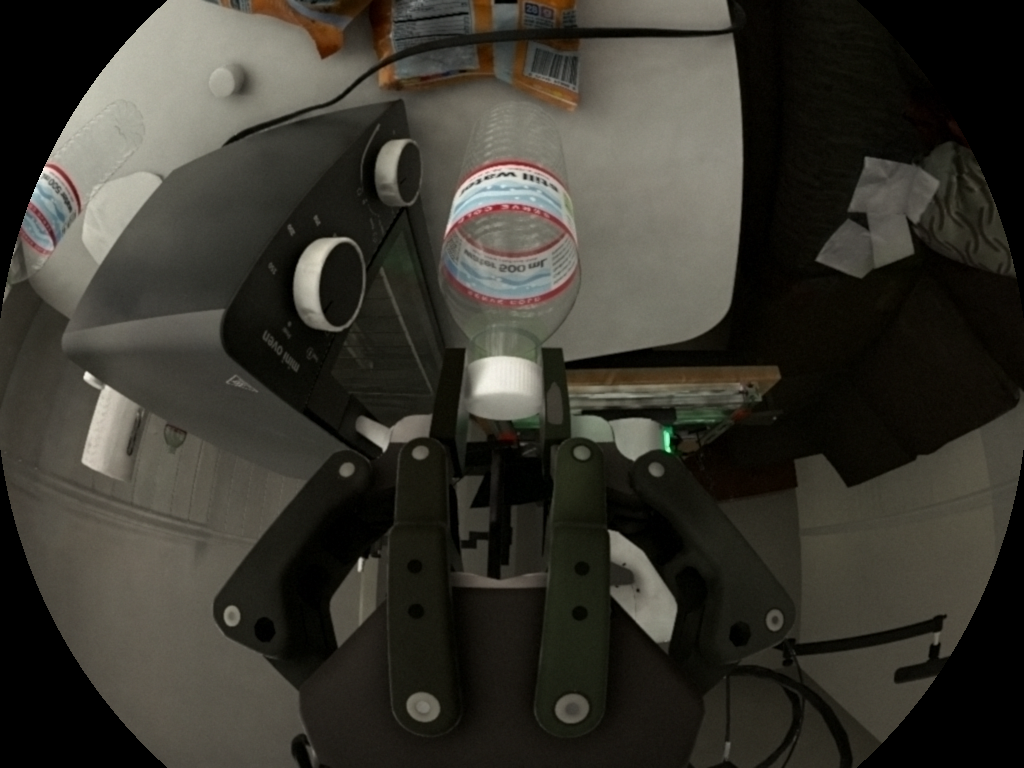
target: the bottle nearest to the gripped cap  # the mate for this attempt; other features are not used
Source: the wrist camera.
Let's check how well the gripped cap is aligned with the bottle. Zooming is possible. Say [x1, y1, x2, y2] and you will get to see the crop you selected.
[400, 270, 580, 450]
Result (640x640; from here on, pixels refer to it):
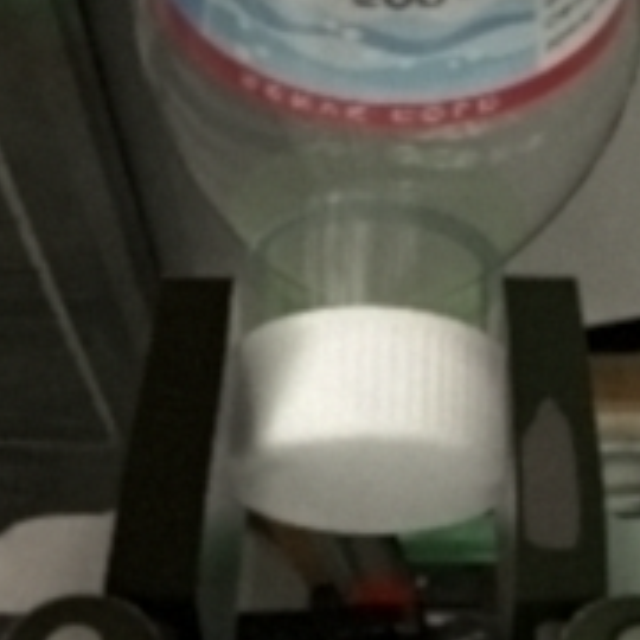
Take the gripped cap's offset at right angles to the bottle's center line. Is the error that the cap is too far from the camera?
No
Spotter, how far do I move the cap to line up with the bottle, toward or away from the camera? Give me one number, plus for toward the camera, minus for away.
-11.4 mm
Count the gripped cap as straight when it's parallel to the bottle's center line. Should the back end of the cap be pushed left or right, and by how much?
Left, 1.5°
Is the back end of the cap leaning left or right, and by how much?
Right, 1.5°
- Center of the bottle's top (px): (375, 283)
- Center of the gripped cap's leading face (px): (369, 377)
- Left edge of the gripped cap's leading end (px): (224, 373)
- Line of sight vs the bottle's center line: 59.3°
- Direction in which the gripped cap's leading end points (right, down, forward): [0.01, -0.91, 0.41]
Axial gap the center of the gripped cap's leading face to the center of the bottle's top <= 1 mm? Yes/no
No
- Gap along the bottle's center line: 17.0 mm
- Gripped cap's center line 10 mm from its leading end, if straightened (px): (364, 476)
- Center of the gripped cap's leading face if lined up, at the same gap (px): (368, 427)
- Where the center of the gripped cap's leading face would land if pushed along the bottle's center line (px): (377, 224)
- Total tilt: 1.7°
